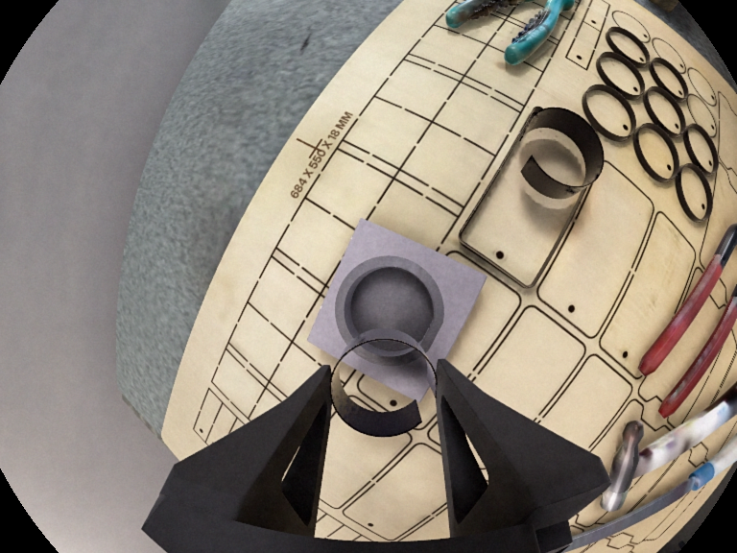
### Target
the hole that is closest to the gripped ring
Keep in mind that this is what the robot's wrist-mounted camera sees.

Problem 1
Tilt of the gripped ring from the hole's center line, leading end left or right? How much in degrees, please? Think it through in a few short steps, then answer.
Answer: Leading end at (383, 372)
20 mm back along its center line: (383, 388)
If it were straight, that would be at (372, 388)
The difference has a component of 10.4 px right
At about 2.4 px/mm, that's 10.4 / 2.4 = 4.3 mm
Its rear end leans asin(4.3 / 20) = 12° that way, so its leading end points left
Final answer: left, 12°
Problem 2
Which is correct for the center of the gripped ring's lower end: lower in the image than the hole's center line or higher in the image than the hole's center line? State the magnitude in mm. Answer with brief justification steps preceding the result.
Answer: Leading end at (383, 372), hole at (387, 312)
Gap along the axis ≈ 13.4 mm
Pushed straight in, it lands at (388, 364)
Its miss has a component of 52.6 px toward the bottom of the picture
Scale that way ≈ 1.9 px/mm
Offset = 52.6 / 1.9 = 27.7 mm
Final answer: lower, 27.7 mm
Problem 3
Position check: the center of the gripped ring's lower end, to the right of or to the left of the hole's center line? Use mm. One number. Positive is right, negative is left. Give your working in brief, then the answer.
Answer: Leading end at (383, 372), hole at (387, 312)
Gap along the axis ≈ 13.4 mm
Pushed straight in, it lands at (388, 364)
Its miss has a component of 2.0 px right
Scale that way ≈ 1.93 px/mm
Offset = 2.0 / 1.93 = 1.0 mm
Final answer: 1.0
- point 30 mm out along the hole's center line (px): (372, 321)
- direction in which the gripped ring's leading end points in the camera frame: [0.05, 0.01, 1.00]
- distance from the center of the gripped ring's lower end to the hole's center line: 27.7 mm
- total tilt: 13°
